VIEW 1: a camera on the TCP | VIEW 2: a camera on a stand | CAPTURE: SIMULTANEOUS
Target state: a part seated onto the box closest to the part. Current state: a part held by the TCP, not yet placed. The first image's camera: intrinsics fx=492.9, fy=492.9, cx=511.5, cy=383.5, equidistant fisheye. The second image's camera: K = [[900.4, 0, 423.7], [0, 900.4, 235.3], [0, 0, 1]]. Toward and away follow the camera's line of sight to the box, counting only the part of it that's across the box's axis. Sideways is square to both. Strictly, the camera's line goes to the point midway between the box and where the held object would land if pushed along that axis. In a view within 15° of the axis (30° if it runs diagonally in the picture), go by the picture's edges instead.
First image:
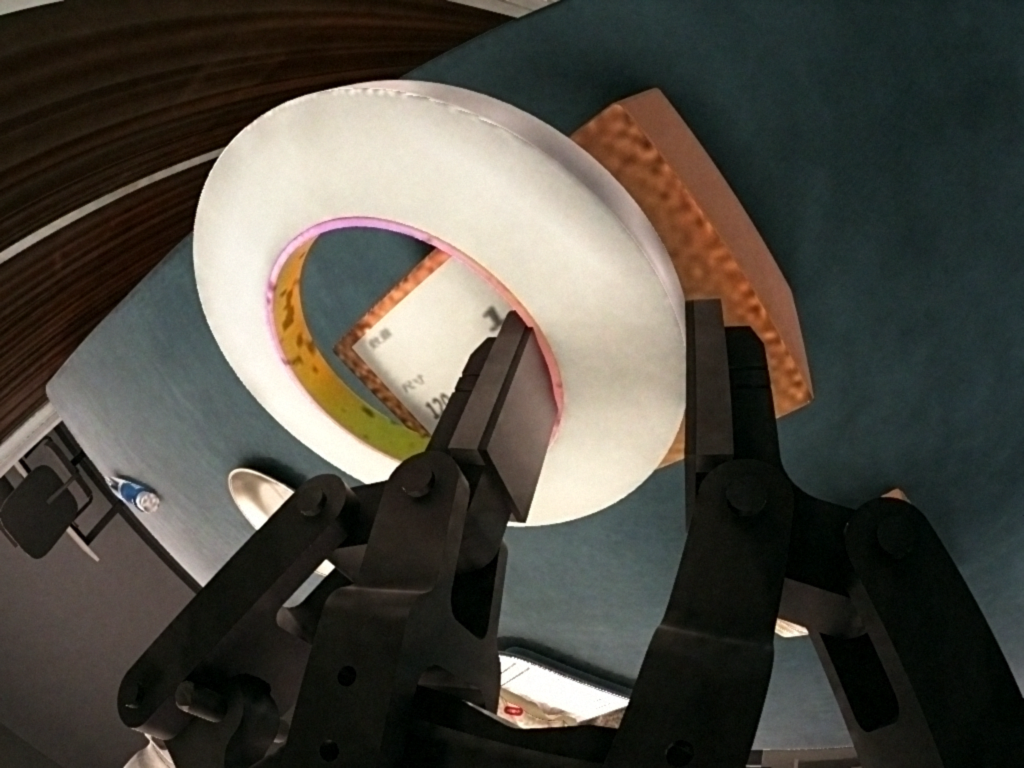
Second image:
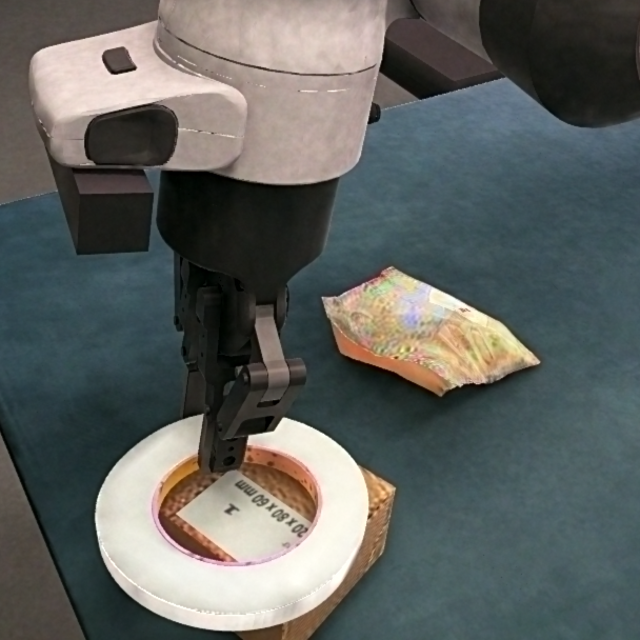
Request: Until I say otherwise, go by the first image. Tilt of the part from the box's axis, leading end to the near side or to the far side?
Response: near side
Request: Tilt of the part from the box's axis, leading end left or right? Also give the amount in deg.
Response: left, 7 degrees
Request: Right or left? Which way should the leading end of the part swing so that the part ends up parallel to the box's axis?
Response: right
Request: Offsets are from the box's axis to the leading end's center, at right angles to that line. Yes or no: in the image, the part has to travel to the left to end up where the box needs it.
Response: No
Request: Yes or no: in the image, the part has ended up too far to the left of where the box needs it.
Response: Yes
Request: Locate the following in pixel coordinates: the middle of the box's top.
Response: [543, 374]
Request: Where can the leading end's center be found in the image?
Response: [427, 346]
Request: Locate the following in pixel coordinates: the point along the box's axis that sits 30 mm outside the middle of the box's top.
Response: [503, 453]
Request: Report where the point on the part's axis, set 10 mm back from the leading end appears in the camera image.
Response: [411, 374]
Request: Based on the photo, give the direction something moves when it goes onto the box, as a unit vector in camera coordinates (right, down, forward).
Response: [0.33, -0.58, 0.75]
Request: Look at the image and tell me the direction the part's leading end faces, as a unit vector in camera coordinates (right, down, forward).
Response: [0.26, -0.69, 0.68]
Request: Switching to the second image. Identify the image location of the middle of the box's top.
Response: [258, 485]
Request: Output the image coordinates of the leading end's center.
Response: [239, 515]
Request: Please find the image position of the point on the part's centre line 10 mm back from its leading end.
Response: [240, 500]
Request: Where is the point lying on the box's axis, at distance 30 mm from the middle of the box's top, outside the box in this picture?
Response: [256, 445]
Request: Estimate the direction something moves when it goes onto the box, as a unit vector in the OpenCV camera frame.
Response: [-0.08, 0.81, 0.58]
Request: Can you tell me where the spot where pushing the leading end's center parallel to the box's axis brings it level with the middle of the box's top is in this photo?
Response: [239, 530]
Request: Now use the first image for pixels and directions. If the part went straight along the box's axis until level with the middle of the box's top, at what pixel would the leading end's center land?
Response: [448, 322]
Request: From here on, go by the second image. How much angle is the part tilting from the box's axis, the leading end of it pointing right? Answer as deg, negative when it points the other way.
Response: -7
